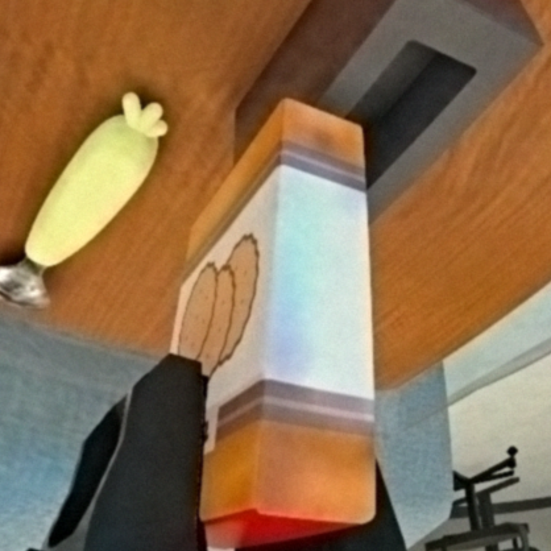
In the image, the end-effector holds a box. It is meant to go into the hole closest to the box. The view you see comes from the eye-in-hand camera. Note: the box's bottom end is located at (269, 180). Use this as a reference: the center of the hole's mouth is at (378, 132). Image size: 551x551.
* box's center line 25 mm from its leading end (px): (260, 283)
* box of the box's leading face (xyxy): [191, 91, 364, 246]
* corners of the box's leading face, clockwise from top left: (284, 91), (364, 122), (257, 246), (191, 224)
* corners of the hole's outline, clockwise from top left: (410, 37), (479, 70), (352, 205), (287, 184)
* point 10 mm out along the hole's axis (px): (384, 165)
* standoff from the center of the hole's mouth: 12.5 mm
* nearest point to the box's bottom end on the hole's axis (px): (386, 174)
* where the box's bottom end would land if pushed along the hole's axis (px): (268, 137)
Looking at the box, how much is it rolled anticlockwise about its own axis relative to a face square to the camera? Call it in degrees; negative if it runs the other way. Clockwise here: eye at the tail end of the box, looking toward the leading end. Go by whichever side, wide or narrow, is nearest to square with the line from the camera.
-23
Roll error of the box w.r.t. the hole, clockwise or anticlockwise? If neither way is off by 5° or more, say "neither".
neither
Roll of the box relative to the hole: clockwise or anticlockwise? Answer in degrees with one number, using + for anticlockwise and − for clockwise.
3
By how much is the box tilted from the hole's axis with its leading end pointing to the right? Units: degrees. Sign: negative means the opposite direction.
4
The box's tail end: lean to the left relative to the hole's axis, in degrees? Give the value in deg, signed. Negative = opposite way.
4
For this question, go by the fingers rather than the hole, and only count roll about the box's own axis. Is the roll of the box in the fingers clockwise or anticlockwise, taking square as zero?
anticlockwise
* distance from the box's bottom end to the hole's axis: 24.5 mm
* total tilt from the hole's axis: 4°
